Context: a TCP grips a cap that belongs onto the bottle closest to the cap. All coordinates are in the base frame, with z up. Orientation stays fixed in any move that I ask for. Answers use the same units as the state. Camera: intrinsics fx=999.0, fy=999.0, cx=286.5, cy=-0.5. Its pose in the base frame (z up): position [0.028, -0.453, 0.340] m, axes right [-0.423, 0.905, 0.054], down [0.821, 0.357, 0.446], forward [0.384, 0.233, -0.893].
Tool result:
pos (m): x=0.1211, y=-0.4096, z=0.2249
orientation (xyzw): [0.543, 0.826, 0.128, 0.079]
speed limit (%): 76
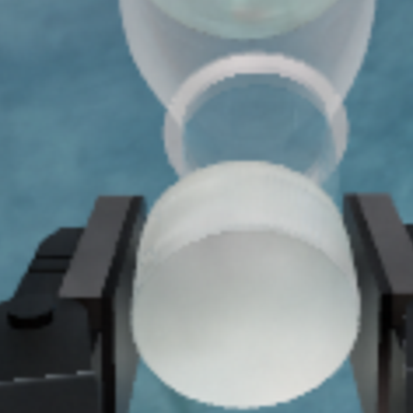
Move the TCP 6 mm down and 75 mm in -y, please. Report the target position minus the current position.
x=0.0000, y=-0.0750, z=-0.0060
